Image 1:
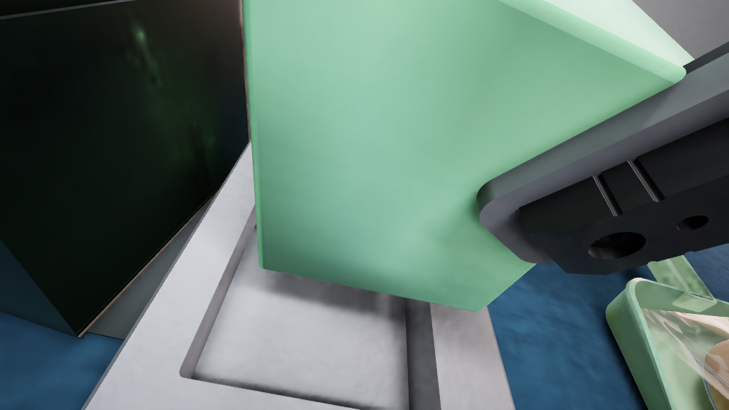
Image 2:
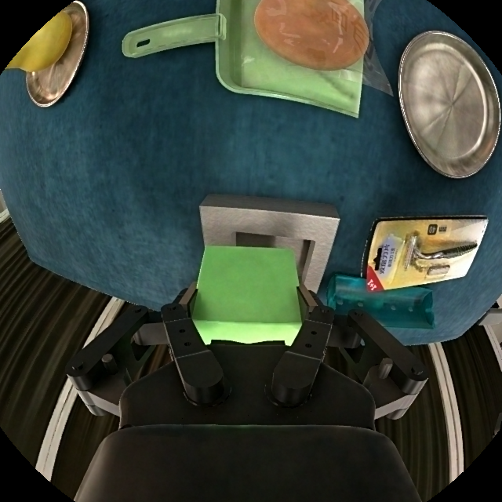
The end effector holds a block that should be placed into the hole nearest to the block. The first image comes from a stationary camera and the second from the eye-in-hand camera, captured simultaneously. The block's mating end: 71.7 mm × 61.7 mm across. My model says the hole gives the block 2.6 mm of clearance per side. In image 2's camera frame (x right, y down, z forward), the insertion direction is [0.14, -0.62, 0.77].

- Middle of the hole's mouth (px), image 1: [336, 272]
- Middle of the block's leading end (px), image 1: [378, 198]
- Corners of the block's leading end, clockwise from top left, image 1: [310, 120], [452, 154], [479, 314], [254, 271]
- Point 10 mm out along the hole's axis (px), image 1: [345, 253]
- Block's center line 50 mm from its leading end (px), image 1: [434, 48]
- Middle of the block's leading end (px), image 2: [248, 270]
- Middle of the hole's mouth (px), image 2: [270, 263]
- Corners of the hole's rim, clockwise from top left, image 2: [230, 231], [316, 239], [302, 289], [233, 282]
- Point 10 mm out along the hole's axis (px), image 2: [269, 270]
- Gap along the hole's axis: 19.9 mm
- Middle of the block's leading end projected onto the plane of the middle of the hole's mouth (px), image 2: [251, 256]
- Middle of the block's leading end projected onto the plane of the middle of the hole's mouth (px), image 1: [359, 236]
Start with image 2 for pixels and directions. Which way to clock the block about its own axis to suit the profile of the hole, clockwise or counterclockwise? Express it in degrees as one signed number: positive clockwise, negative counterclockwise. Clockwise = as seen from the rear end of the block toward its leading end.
-0.7
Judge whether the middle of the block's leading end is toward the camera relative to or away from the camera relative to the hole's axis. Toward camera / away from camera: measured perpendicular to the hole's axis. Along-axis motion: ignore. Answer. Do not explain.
Toward
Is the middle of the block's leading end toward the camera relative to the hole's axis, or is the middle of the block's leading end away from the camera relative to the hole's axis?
Toward
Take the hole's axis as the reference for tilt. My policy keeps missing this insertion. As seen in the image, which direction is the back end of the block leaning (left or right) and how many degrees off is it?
Right, 5.9 degrees
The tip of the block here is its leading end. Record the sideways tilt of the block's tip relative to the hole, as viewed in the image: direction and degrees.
Left, 5.9°
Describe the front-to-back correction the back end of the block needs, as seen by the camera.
Leaning toward the camera
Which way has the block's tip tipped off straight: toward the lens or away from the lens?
Toward the lens, by 5.3°.
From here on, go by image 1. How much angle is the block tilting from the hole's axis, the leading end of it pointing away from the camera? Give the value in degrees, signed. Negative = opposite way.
6.9
